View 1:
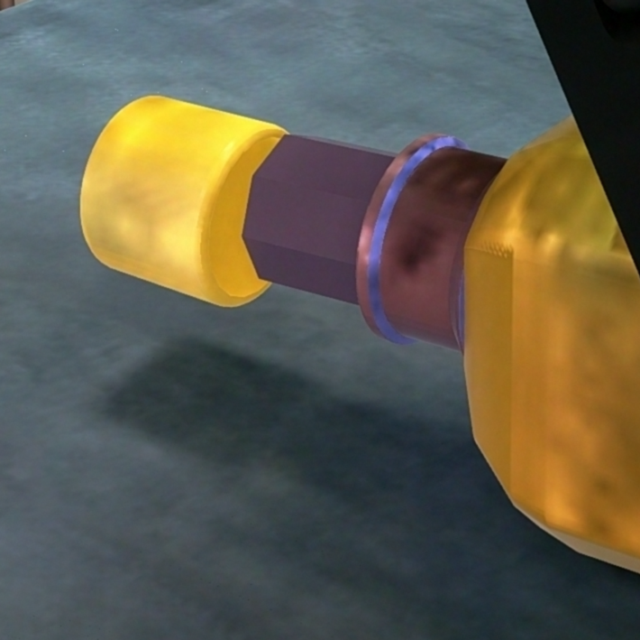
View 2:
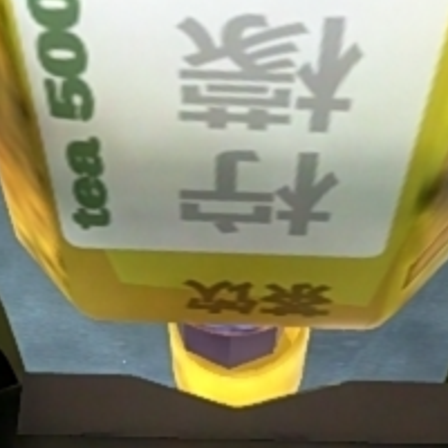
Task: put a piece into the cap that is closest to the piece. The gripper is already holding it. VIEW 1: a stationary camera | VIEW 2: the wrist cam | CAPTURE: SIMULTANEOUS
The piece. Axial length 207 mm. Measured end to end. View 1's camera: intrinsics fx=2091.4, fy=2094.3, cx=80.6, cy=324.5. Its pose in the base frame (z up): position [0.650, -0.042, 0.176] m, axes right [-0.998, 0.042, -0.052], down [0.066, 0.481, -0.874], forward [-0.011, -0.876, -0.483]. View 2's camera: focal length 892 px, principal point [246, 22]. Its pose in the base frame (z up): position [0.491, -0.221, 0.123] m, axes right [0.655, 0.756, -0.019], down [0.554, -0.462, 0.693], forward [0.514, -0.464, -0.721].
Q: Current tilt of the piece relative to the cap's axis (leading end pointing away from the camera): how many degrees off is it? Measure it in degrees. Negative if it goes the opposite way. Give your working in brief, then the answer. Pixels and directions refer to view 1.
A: Leading end at [287, 207]
50 mm back along its center line: [577, 281]
If it were straight, that would be at [579, 292]
The difference has a component of 4.8 px toward the camera
At about 2.83 px/mm, that's 4.8 / 2.83 = 1.7 mm
Its rear end leans asin(1.7 / 50) = 2° that way, so its leading end points away from the camera
=> +2
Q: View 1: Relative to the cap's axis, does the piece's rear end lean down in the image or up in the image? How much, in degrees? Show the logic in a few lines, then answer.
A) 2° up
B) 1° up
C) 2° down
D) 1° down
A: Leading end at [287, 207]
50 mm back along its center line: [577, 281]
If it were straight, that would be at [579, 292]
The difference has a component of 10.0 px up in the image
At about 7.12 px/mm, that's 10.0 / 7.12 = 1.4 mm
Its rear end leans asin(1.4 / 50) = 2° that way, so its leading end points down in the image
=> A
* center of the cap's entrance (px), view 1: [257, 217]
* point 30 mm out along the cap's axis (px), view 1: [422, 267]
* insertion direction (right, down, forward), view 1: [-0.77, -0.27, 0.58]
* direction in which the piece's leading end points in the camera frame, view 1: [-0.76, -0.24, 0.61]
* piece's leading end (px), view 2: [231, 309]
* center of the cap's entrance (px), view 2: [239, 310]
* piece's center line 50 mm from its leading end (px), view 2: [237, 167]
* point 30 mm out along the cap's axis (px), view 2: [242, 229]
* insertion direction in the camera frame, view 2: [-0.02, 0.72, 0.69]
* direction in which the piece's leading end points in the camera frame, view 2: [-0.03, 0.69, 0.72]
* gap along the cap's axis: 4.5 mm
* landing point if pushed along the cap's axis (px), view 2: [230, 320]
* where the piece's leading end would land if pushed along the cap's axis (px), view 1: [264, 200]
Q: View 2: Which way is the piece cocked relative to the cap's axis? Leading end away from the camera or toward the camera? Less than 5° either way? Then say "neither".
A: neither
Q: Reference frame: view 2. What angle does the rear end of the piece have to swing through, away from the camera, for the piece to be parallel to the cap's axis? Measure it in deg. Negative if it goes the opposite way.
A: +2
